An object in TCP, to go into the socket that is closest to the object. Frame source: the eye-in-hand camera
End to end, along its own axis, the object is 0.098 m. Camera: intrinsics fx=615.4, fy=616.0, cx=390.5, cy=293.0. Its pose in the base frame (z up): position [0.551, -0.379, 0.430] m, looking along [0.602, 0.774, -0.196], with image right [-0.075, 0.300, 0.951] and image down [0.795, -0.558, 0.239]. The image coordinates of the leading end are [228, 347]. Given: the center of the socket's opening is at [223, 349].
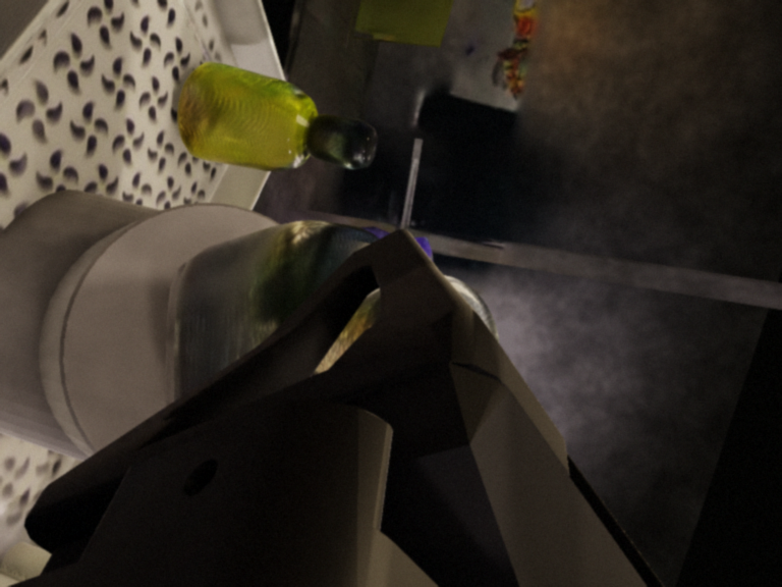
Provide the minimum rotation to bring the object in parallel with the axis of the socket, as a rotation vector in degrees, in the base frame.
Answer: [1, 0, 0]
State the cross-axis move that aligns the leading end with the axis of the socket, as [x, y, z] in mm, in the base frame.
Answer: [2.8, 3.8, 4.1]
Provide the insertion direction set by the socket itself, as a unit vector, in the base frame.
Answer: [0.56, 0.38, -0.73]
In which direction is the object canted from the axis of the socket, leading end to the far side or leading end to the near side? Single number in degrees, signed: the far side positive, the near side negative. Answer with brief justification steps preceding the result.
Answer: If it were straight, the object would be seen about 24° from end-on
It's seen about 25° from end-on
Its tail end leans 25 - 24 = 1° to the far side, so its leading end points to the near side
Answer: -1
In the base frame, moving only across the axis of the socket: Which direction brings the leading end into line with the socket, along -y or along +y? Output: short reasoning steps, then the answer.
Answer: Move toward the bottom of the picture ≈ 0.5 mm, along [0.73, -0.64, 0.22]
Move to the far side ≈ 6.2 mm, along [0.39, 0.66, 0.64]
y: 0.5 × -0.64 + 6.2 × 0.66 = 3.8 mm
Answer: +y
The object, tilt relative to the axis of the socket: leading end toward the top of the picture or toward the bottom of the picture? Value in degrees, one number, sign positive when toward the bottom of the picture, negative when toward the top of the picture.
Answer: 0
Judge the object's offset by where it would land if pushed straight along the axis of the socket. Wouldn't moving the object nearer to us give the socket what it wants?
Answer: No
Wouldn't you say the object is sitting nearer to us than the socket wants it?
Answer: Yes
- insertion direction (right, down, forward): [-0.63, 0.05, 0.78]
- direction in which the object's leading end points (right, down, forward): [-0.63, 0.06, 0.77]
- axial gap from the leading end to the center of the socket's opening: 18.2 mm
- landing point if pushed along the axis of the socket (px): [206, 346]
